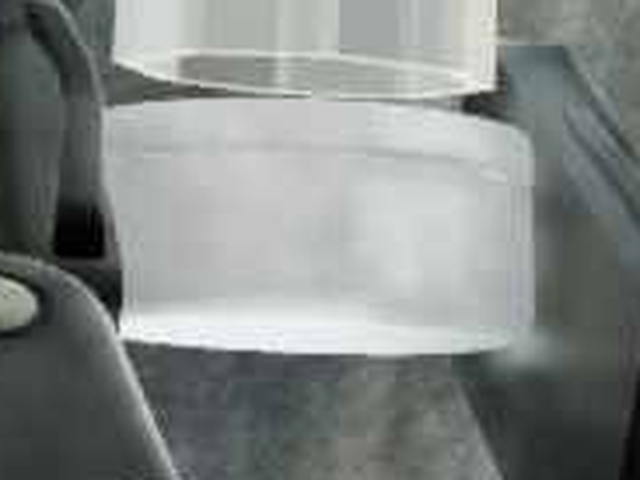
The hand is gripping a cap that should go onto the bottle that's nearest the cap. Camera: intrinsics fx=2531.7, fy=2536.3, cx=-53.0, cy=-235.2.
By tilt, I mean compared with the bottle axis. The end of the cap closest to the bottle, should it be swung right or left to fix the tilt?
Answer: It should be swung right.
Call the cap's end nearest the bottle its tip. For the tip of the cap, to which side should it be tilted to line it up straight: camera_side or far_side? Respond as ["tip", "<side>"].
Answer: ["tip", "camera_side"]
